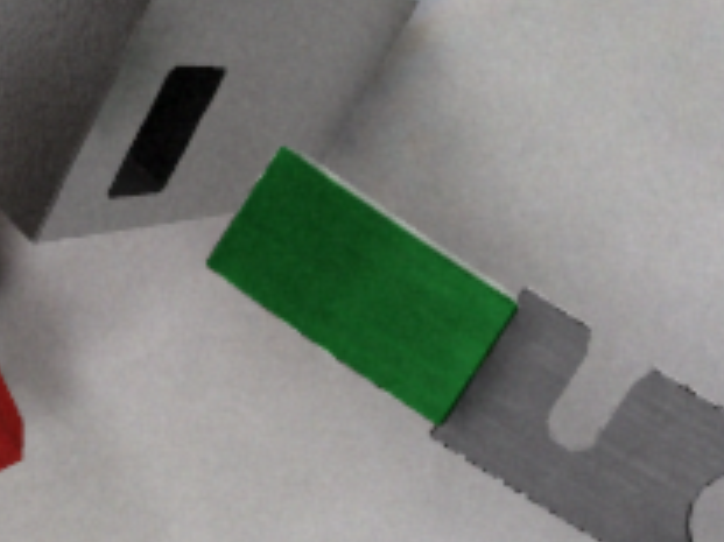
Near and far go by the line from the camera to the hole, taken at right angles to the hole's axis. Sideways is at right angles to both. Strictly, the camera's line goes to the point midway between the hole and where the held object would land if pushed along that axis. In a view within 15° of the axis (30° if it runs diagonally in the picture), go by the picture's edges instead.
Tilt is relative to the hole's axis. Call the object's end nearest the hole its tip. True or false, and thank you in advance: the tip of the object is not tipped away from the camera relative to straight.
True

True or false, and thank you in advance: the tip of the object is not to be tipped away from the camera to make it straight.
False

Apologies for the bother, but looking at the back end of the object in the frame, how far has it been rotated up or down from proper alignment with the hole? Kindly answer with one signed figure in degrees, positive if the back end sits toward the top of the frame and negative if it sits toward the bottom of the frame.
+5°

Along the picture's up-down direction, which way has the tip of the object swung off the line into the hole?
Downward

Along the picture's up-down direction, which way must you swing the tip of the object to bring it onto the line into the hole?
Upward
